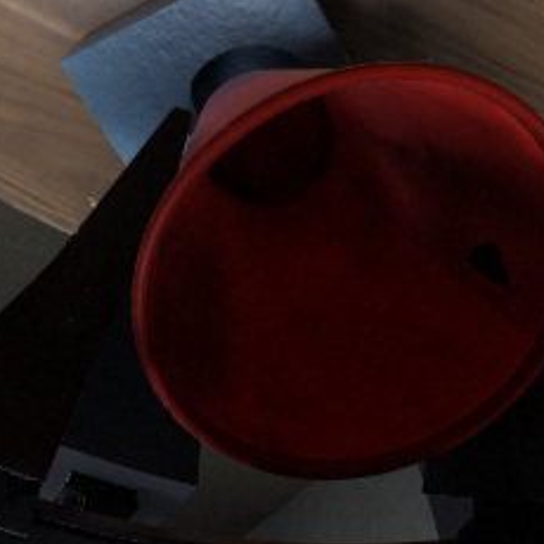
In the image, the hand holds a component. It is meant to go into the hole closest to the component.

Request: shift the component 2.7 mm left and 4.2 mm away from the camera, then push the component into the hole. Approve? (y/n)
No. That move goes the wrong way. Swing the component's back end 7 degrees left and 15 degrees away from the camera, pivoting on its leading end. Move the component 2.7 mm left and 4.2 mm toward the camera. Then push it straight in.

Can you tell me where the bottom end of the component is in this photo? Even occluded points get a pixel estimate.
(264, 136)

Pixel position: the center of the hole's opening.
(256, 113)

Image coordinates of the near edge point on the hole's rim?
(254, 44)

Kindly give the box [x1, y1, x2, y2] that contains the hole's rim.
[184, 45, 328, 175]

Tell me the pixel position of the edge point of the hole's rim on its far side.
(258, 175)

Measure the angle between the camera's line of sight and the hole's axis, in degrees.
24 degrees

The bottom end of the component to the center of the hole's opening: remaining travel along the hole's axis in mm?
11.7 mm

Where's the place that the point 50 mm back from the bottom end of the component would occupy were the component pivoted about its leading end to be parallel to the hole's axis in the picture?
(267, 209)

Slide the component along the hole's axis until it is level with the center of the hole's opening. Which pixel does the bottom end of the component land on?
(263, 123)
